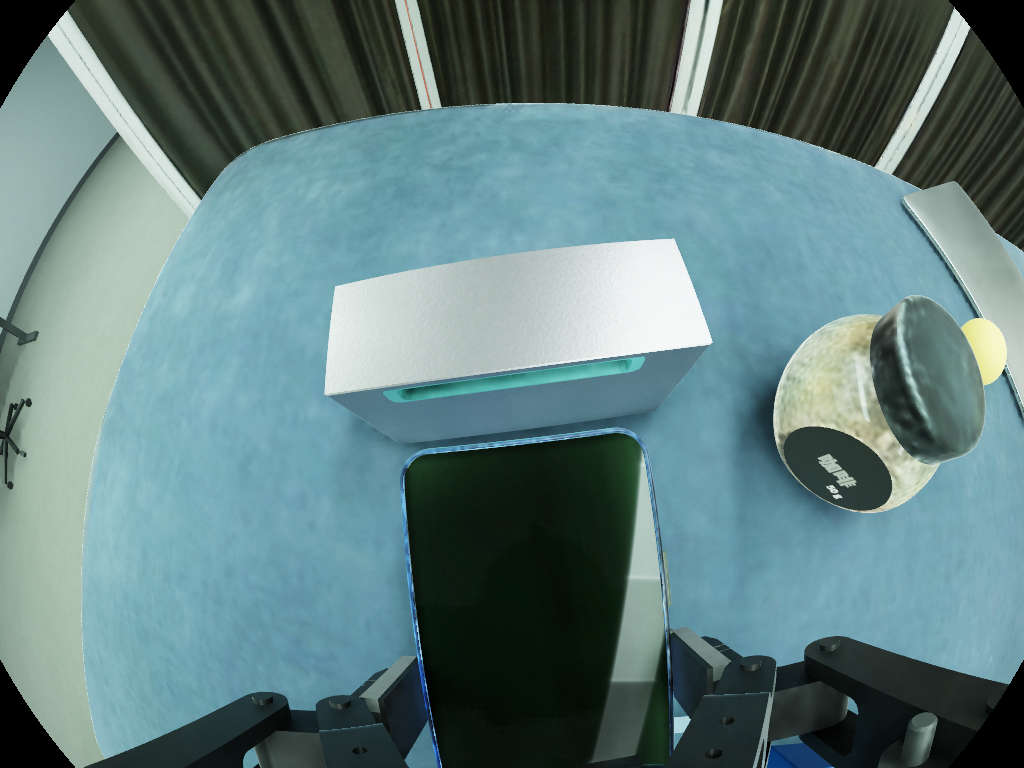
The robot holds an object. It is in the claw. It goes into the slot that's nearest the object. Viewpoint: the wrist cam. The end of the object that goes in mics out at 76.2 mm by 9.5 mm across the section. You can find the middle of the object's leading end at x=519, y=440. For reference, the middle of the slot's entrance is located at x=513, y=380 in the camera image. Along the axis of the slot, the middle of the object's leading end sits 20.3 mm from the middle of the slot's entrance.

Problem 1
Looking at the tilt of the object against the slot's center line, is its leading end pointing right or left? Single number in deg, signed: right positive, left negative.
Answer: 0.4
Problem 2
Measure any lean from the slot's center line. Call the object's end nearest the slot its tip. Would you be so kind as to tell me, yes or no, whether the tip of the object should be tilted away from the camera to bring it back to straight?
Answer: Yes
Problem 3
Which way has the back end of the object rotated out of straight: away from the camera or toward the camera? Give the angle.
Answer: Away from the camera, 1.8°
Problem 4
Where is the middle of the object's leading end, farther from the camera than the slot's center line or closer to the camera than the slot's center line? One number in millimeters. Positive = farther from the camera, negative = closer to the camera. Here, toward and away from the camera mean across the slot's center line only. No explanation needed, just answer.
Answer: -2.0
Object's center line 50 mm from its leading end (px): x=537, y=603
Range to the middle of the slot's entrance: 13.0 cm
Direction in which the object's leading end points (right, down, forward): [-0.10, -0.94, 0.33]
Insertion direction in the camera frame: [-0.11, -0.93, 0.36]
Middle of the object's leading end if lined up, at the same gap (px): x=520, y=441
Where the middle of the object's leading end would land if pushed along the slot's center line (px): x=512, y=378
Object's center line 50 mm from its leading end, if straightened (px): x=538, y=604
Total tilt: 1.9°
